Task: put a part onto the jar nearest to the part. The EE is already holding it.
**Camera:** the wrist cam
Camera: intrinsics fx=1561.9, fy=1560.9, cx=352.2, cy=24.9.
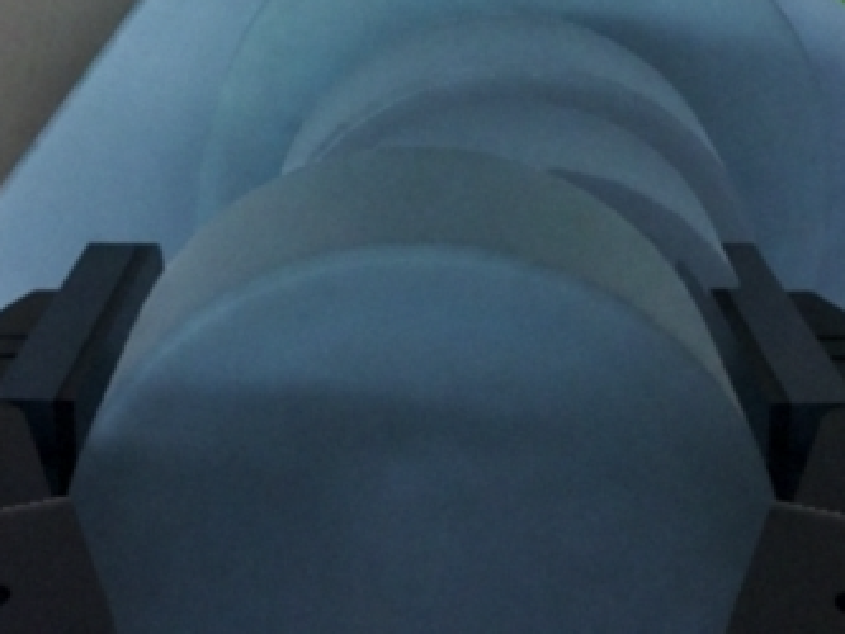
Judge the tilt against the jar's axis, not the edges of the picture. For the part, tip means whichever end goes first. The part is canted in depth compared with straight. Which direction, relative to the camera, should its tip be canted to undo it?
Toward the camera

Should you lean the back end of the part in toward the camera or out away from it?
away

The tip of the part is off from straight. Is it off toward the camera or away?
away

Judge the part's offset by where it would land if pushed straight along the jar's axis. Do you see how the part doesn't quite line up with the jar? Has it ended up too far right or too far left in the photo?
It's ended up too far left.

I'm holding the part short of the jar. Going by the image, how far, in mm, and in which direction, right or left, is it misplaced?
9.5 mm, left

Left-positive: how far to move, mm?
-9.5 mm
